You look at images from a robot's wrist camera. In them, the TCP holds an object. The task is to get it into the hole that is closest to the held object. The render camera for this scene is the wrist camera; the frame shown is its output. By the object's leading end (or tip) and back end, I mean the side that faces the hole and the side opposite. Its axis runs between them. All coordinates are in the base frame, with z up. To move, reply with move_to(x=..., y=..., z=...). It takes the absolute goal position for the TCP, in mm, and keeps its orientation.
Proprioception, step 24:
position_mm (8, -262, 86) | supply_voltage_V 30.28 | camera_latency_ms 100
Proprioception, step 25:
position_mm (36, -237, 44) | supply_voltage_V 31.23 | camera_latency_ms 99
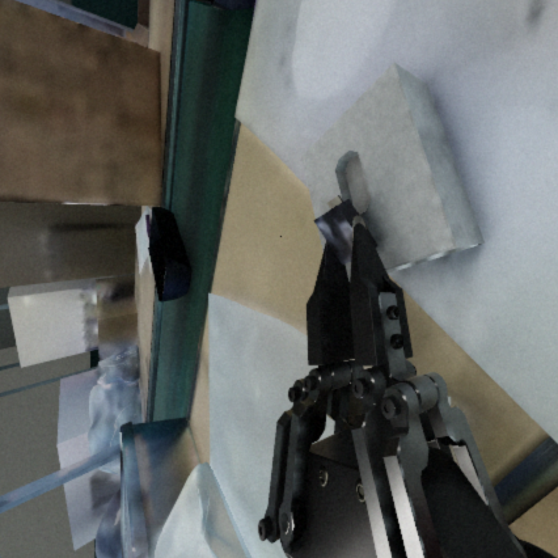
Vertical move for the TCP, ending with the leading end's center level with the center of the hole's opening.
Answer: move_to(x=36, y=-237, z=38)
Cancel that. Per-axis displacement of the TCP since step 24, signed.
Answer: (28, 25, -42)
